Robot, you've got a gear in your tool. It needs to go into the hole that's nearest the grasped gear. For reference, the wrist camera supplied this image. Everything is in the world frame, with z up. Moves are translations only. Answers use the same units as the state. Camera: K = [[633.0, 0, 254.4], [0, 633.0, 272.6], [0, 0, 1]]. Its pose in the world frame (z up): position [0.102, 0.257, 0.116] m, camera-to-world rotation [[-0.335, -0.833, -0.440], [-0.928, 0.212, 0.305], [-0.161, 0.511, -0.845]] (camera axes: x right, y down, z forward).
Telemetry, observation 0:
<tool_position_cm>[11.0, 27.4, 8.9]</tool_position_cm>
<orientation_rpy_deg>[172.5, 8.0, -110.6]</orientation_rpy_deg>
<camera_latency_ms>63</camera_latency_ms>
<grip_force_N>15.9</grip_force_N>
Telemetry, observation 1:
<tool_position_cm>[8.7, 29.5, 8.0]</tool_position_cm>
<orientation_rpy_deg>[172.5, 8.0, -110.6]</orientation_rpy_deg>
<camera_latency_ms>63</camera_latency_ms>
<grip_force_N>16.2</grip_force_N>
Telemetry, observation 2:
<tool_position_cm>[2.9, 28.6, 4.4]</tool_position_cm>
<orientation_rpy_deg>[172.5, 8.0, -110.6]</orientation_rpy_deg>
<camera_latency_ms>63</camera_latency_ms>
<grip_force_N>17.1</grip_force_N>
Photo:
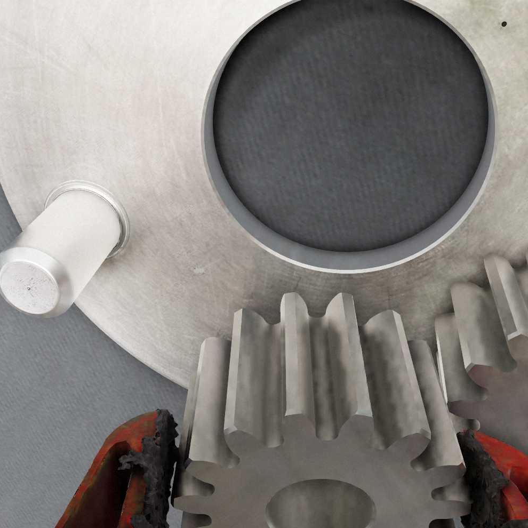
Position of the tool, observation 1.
[8.7, 29.5, 8.0]

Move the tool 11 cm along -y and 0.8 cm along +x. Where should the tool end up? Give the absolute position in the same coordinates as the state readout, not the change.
[3.7, 17.6, 4.4]

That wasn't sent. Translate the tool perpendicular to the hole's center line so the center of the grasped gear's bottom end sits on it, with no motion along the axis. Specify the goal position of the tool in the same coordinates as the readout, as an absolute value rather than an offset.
[6.2, 27.2, 4.4]
